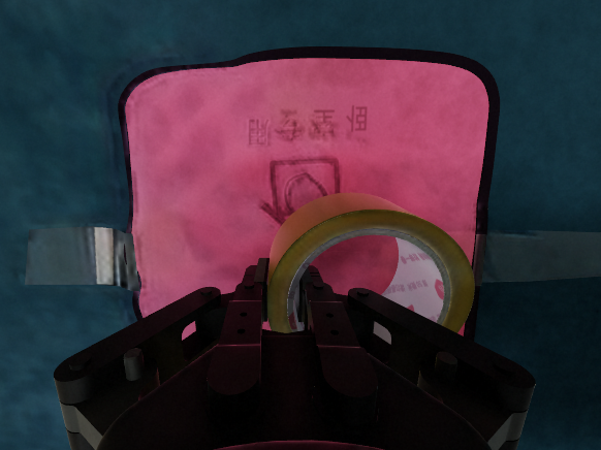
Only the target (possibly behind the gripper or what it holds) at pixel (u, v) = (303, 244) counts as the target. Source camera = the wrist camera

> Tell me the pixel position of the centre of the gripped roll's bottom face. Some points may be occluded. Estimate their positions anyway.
(344, 262)
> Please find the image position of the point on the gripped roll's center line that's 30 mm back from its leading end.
(357, 284)
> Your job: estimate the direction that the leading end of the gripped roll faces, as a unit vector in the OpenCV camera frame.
[0.02, -0.29, 0.96]
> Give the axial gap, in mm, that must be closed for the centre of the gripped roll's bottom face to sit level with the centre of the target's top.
Can't tell exactly when looking along the axis: about 21 to 44 mm. A look from the side would settle it.
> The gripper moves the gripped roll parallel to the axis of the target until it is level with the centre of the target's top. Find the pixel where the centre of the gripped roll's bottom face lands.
(331, 250)
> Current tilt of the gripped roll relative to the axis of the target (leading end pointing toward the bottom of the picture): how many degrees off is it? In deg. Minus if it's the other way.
-9
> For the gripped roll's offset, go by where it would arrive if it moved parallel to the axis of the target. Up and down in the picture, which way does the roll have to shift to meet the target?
Up
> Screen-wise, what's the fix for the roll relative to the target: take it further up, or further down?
Take it further up on the screen.
